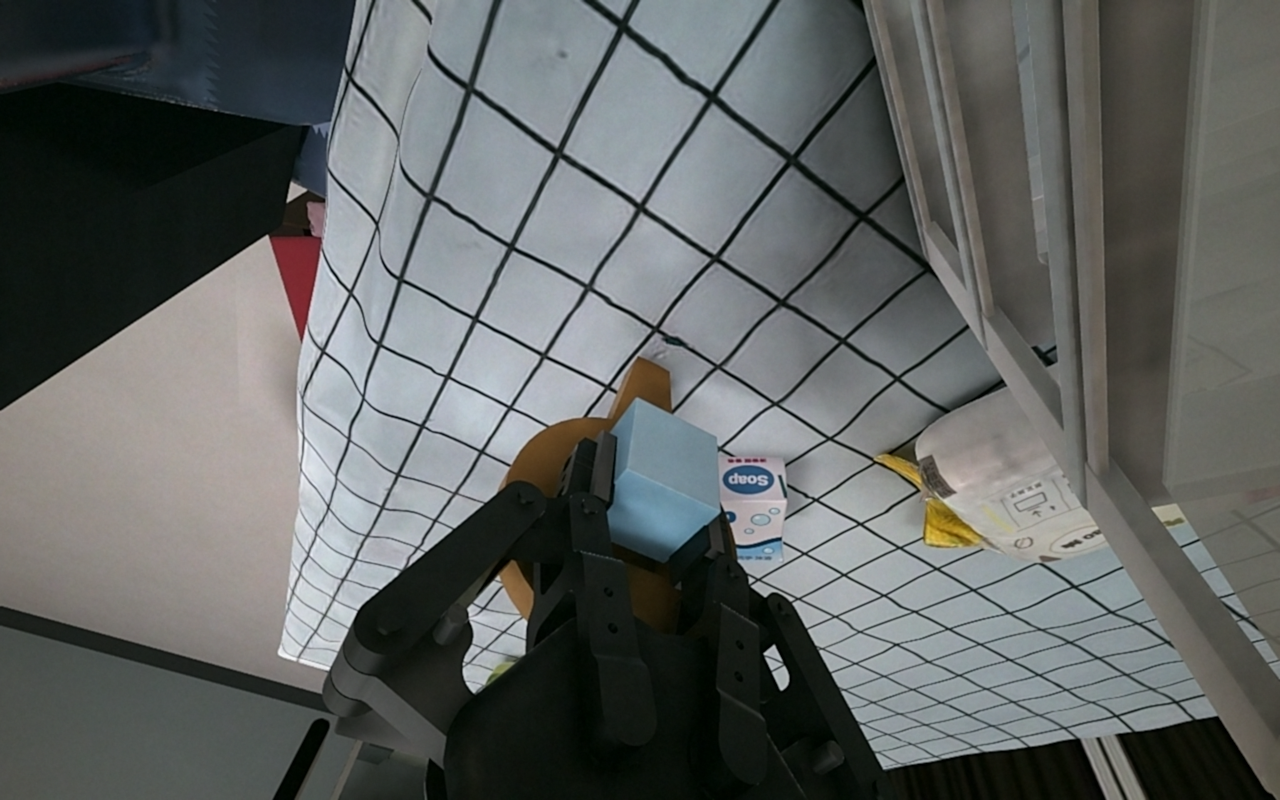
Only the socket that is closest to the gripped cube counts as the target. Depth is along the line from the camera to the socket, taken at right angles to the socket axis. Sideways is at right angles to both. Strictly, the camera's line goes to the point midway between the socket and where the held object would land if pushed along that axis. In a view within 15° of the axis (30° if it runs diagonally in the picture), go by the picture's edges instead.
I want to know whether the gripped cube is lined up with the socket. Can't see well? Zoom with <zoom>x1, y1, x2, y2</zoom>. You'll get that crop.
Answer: <zoom>530, 430, 740, 640</zoom>
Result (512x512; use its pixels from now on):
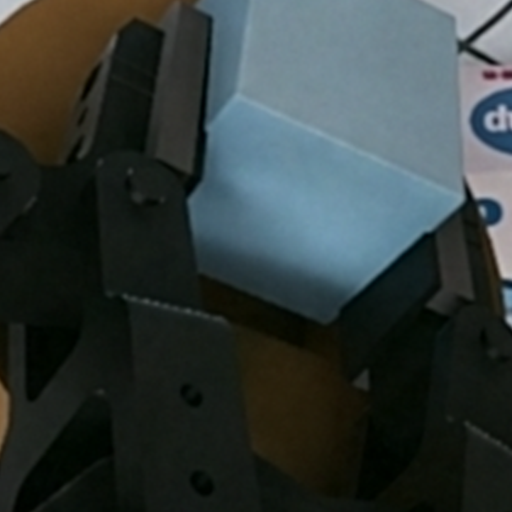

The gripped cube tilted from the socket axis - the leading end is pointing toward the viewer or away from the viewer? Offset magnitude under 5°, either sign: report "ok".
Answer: ok

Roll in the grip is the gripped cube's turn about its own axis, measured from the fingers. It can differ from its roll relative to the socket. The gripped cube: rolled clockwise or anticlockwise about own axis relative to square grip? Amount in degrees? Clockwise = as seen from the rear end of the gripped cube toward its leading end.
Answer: Anticlockwise, 1°

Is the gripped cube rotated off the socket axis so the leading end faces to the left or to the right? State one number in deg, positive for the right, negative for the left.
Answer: 0

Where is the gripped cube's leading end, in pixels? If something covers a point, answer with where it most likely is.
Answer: [236, 186]

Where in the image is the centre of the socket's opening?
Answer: [246, 216]

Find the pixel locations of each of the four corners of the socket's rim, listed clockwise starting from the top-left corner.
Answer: [163, 82], [353, 165], [338, 363], [118, 277]

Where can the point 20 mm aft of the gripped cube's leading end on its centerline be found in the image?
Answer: [302, 113]

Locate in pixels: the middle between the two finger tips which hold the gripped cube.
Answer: [279, 130]

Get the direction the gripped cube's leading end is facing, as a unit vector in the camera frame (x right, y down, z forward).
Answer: [-0.50, 0.65, 0.58]

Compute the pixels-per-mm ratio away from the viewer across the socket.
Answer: 4.9

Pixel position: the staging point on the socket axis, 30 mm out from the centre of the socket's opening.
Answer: [344, 113]

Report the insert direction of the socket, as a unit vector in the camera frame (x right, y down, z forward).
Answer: [-0.47, 0.63, 0.62]

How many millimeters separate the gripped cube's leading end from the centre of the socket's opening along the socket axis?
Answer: 3.3 mm

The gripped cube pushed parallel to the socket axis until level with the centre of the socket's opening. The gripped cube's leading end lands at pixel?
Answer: [226, 197]

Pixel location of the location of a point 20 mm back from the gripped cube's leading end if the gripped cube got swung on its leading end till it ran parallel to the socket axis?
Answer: [298, 117]
